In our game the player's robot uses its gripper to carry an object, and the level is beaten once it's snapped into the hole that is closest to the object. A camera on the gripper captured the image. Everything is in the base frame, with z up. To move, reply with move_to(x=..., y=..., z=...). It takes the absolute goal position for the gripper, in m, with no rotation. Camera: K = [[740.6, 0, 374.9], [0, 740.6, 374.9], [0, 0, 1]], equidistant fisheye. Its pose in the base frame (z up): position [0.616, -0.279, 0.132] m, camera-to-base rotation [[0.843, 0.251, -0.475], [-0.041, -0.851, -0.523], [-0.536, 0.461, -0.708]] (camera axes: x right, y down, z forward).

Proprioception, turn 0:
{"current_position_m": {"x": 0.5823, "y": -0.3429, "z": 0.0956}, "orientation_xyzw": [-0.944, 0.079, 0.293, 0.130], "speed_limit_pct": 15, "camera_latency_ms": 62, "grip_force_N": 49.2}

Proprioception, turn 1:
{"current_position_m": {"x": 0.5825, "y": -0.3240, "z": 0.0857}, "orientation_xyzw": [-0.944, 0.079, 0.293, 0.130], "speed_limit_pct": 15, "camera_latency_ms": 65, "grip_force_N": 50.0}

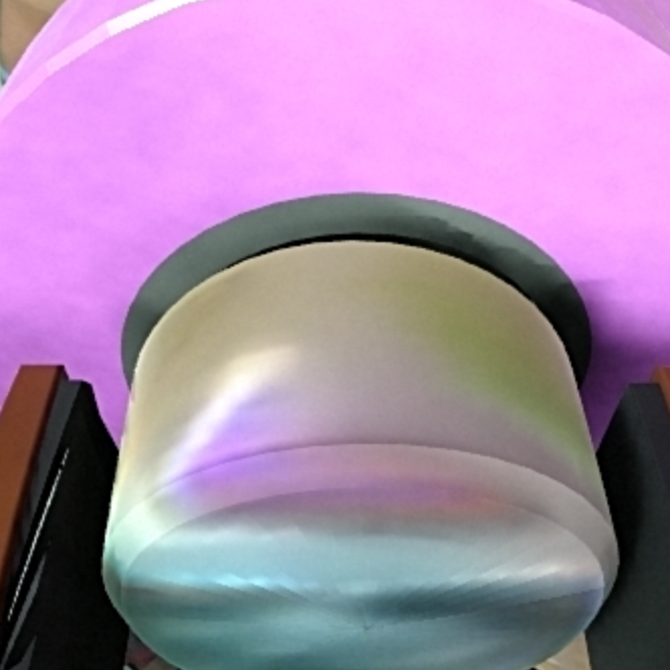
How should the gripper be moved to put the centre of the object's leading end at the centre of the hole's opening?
move_to(x=0.5746, y=-0.3276, z=0.0734)

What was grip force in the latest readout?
50.0 N

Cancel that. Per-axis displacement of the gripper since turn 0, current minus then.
{"x": 0.0002, "y": 0.0189, "z": -0.0099}
